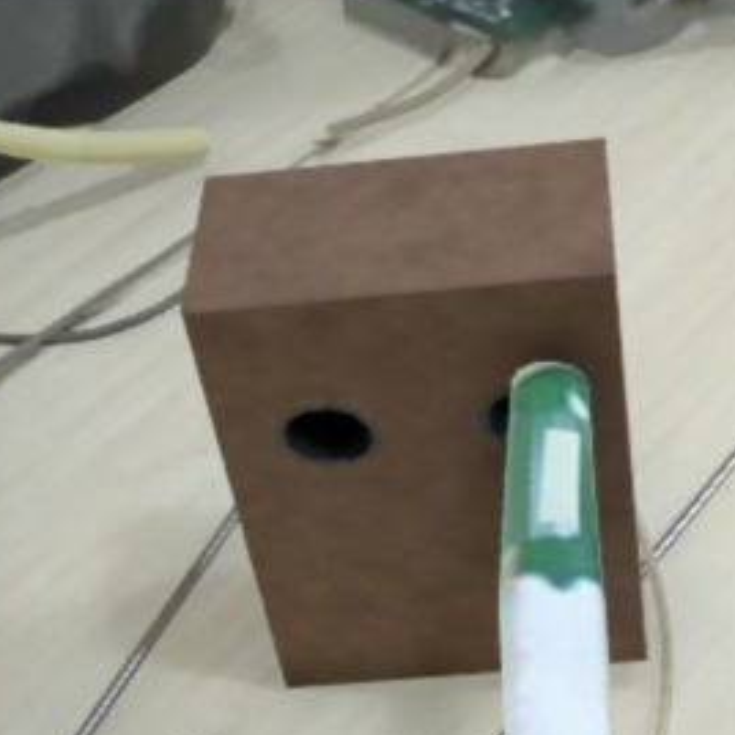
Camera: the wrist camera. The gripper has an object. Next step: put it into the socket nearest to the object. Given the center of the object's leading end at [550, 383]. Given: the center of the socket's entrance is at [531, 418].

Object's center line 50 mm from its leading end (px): [556, 665]
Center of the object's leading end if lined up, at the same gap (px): [532, 428]
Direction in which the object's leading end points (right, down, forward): [0.00, -0.78, 0.62]
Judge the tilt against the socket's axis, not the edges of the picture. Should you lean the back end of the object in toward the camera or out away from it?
toward
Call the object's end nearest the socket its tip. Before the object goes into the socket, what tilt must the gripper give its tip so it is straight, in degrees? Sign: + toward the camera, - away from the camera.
-7°
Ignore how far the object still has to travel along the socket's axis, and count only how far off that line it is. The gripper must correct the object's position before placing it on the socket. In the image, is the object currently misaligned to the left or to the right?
To the right
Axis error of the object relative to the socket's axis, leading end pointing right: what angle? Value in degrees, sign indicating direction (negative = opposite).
+1
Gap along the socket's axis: 2 mm
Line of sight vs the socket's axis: 40°
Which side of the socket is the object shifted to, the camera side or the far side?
The camera side, 8 mm.
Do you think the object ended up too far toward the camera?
Yes
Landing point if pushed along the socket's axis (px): [549, 373]
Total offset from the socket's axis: 9 mm
